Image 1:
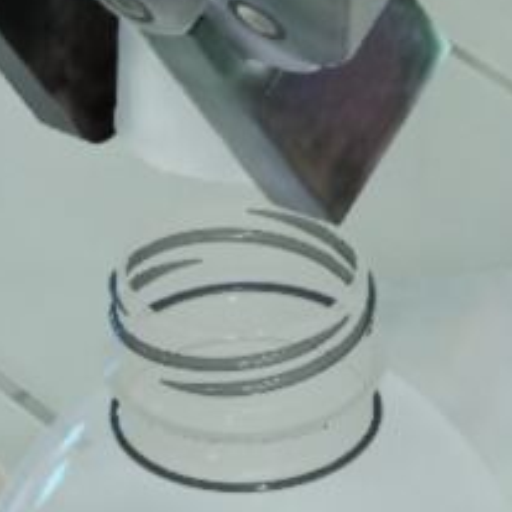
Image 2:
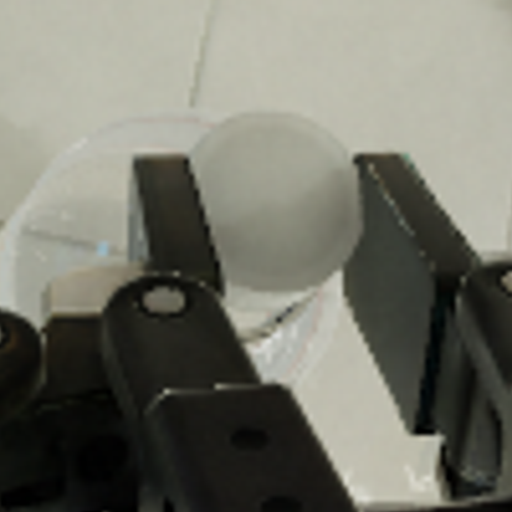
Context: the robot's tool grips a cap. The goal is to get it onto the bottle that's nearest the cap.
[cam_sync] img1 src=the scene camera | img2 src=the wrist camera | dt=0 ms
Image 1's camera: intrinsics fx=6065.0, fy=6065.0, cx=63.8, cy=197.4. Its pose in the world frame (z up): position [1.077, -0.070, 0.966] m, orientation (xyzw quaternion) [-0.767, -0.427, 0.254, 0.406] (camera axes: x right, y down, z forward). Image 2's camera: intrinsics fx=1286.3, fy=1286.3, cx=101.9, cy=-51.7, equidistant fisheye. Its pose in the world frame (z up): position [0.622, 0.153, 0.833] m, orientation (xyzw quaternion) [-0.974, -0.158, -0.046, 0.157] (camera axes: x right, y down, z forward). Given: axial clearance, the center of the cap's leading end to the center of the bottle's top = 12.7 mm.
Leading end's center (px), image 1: (251, 127)
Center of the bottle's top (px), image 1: (241, 264)
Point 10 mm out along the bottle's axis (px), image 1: (238, 176)
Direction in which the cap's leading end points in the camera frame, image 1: [0.00, 0.90, 0.43]
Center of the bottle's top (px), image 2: (246, 255)
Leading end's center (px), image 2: (255, 220)
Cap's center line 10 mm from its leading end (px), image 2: (269, 204)
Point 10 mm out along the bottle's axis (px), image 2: (263, 251)
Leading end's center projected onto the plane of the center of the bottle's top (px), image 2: (233, 228)
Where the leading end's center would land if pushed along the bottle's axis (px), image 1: (254, 239)

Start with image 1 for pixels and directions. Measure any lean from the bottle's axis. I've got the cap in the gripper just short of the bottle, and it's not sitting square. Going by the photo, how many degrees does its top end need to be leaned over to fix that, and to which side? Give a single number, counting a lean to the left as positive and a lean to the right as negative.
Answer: 2.2°

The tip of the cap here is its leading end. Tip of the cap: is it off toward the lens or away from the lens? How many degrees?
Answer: Toward the lens, 7.6°

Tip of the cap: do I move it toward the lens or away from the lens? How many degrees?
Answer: Away from the lens, 7.6°

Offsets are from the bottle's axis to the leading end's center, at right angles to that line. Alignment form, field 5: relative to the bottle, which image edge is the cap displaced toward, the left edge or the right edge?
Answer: Right edge

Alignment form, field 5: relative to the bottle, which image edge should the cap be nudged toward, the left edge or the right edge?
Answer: Left edge

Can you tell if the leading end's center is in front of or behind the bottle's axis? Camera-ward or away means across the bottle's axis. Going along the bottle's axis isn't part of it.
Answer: Behind
